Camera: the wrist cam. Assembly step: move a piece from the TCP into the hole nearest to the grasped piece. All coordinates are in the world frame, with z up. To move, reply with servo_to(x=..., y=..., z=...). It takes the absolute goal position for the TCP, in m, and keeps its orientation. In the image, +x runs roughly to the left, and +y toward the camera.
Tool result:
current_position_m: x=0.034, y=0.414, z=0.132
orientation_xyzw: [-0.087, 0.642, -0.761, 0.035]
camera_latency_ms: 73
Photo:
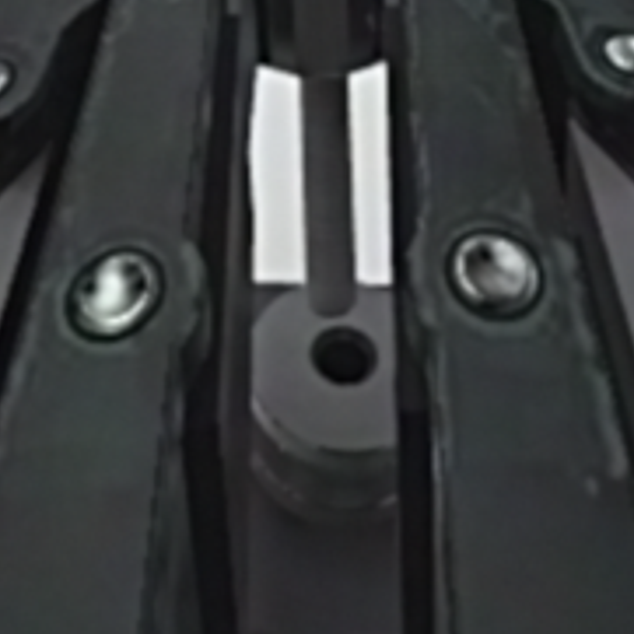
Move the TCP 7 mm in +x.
servo_to(x=0.041, y=0.414, z=0.132)
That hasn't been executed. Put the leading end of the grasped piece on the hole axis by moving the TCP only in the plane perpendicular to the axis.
servo_to(x=0.033, y=0.405, z=0.132)
